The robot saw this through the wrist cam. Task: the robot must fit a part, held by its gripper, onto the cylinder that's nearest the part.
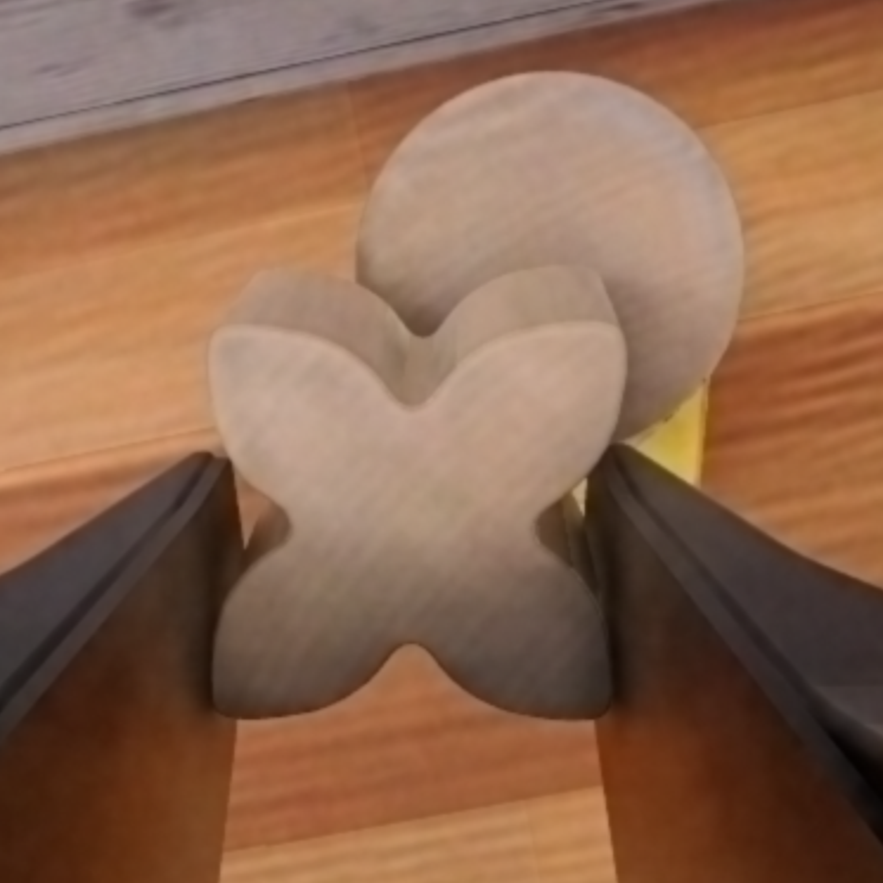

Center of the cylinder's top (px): (548,263)
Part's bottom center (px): (422,438)
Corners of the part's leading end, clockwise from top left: (241,267), (602,263), (597,604), (251,603)
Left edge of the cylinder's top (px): (352,266)
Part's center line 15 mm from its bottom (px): (415,489)
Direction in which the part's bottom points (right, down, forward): [0.09, -0.25, 0.96]
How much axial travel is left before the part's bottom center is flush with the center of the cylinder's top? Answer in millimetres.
Can't tell exactly from nearly end-on: roughly 2 to 18 mm. A side view would help.
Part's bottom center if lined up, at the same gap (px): (550,251)
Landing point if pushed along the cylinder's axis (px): (425,443)
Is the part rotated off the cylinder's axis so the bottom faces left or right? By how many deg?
1° left
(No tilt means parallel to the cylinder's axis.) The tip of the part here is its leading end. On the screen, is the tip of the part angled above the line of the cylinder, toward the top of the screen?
Yes
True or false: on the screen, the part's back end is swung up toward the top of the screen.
False
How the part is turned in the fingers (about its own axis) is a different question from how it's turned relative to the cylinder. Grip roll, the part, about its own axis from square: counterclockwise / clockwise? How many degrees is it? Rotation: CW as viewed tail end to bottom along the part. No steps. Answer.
1° clockwise
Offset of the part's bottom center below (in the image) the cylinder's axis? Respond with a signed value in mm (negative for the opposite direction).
13
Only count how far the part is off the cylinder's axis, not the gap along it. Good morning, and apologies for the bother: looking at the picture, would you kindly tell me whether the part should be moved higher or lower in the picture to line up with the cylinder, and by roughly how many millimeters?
Higher, by 13 mm
